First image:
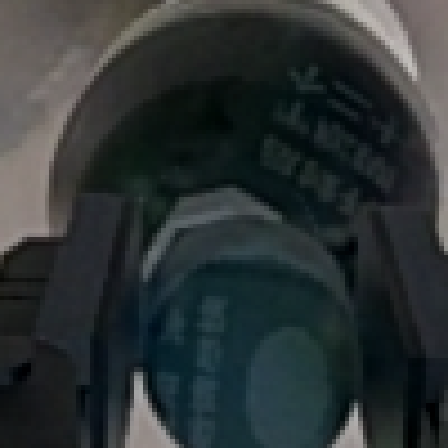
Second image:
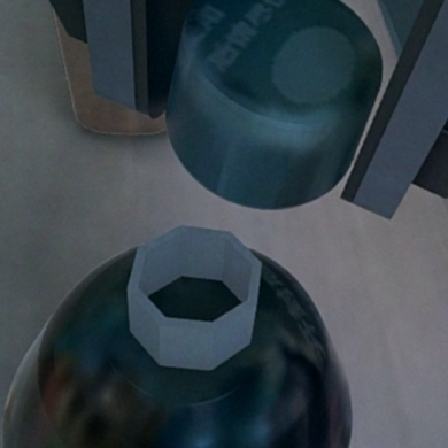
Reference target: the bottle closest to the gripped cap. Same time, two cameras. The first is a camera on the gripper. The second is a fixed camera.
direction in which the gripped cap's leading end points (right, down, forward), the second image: [-0.33, 0.55, 0.77]
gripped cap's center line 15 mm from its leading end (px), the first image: [250, 373]
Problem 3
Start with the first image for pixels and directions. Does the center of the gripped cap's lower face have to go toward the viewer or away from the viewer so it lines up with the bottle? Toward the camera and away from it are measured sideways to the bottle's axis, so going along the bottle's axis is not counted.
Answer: away
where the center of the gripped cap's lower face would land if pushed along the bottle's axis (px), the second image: [245, 266]
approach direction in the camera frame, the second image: [-0.25, 0.61, 0.75]
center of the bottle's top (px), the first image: [215, 281]
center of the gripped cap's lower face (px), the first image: [246, 319]
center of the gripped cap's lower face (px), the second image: [262, 135]
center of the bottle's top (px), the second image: [196, 275]
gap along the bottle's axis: 28.1 mm
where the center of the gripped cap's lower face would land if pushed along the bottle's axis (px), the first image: [261, 250]
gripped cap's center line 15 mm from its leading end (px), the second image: [287, 45]
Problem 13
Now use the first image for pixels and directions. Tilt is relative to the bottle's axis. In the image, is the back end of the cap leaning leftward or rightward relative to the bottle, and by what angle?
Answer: Rightward, 6°
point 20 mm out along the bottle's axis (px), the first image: [200, 331]
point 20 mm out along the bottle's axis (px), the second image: [201, 186]
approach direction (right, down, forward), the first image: [0.13, -0.09, 0.99]
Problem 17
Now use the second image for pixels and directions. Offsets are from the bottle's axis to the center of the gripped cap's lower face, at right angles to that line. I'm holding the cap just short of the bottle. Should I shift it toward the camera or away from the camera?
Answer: I should shift it toward the camera.
